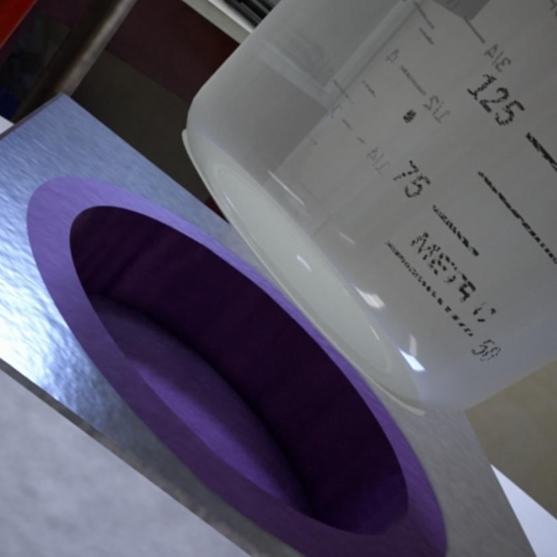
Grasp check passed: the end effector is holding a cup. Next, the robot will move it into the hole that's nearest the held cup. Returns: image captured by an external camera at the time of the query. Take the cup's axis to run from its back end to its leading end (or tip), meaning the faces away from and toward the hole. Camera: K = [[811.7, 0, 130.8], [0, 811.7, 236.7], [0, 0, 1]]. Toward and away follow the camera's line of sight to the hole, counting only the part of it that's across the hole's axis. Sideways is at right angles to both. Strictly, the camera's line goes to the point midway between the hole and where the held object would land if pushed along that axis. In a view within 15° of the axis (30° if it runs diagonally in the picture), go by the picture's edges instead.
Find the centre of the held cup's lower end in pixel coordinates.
[298, 268]
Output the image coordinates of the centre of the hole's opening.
[244, 350]
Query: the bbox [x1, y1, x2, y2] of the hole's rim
[69, 206, 408, 534]
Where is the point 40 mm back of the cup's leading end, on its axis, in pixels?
[492, 110]
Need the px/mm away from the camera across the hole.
1.9
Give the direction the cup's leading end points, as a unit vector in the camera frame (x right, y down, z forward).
[-0.72, 0.64, 0.28]
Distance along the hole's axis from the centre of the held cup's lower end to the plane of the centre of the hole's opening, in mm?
16.1 mm
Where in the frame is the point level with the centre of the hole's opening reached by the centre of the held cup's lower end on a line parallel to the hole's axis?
[238, 332]
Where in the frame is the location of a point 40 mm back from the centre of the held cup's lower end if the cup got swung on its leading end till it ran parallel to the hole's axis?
[469, 86]
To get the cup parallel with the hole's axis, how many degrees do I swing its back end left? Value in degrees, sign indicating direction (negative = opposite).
7
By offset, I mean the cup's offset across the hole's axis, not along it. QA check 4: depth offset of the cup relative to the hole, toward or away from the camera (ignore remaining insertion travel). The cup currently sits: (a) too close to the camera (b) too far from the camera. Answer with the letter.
b
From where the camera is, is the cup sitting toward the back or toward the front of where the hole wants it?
back
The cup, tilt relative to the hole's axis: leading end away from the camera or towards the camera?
towards
